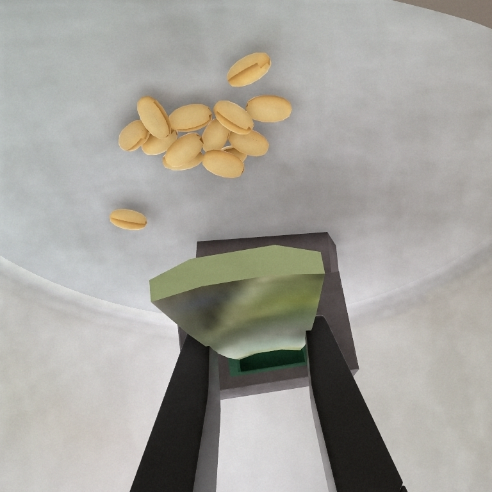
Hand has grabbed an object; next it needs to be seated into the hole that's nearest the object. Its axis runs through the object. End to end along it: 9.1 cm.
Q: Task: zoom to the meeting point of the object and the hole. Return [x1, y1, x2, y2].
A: [180, 270, 310, 400]
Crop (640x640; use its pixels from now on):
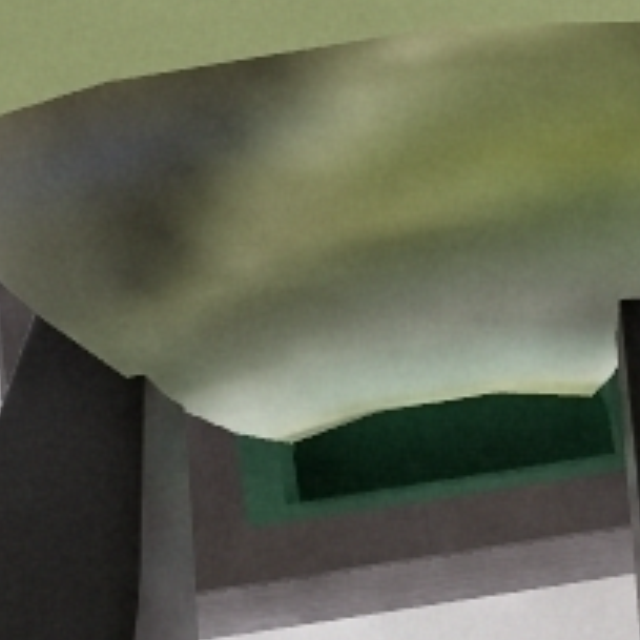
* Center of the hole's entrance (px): (442, 408)
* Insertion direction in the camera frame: [0.09, 0.32, 0.94]
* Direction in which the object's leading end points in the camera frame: [0.08, 0.29, 0.95]
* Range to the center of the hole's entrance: 17.8 cm
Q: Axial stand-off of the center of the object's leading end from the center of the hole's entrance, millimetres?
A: Can't tell exactly from nearly end-on: roughly 3 to 22 mm. A look from the side would settle it.
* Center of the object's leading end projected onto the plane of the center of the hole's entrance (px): (444, 407)
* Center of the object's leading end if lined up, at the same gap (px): (432, 377)
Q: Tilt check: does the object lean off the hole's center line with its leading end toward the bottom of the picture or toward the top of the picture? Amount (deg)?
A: 2° up
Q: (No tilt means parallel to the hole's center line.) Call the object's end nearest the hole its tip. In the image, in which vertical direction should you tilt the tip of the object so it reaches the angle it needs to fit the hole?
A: Down
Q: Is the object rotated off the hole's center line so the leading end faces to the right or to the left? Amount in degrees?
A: 0°
